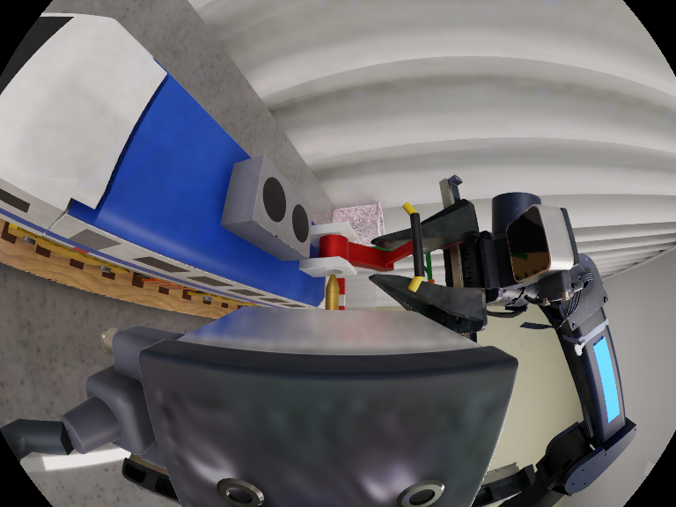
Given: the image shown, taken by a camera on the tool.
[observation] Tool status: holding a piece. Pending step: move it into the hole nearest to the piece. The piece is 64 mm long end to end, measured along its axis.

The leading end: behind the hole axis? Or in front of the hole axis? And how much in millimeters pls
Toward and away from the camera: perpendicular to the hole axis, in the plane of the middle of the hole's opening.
Can't tell exactly from this view: probably between 3.0 mm in front and 8.0 mm behind. I'd look again from closer, or from another side.
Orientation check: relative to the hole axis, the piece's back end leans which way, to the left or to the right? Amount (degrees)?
right, 1 degree
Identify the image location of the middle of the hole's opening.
(333, 271)
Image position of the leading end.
(333, 275)
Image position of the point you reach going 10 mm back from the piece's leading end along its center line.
(332, 291)
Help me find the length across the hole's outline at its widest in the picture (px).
17 px
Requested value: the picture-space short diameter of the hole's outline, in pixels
4 px
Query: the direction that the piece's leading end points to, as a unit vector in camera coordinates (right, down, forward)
[0.03, -0.96, 0.27]
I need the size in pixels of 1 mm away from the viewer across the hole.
0.4
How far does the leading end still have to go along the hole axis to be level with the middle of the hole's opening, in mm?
1.2 mm
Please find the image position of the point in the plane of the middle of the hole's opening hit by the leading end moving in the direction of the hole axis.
(333, 273)
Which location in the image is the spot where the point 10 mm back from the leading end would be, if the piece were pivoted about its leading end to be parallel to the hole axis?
(332, 291)
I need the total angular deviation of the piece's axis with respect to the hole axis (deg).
2 degrees
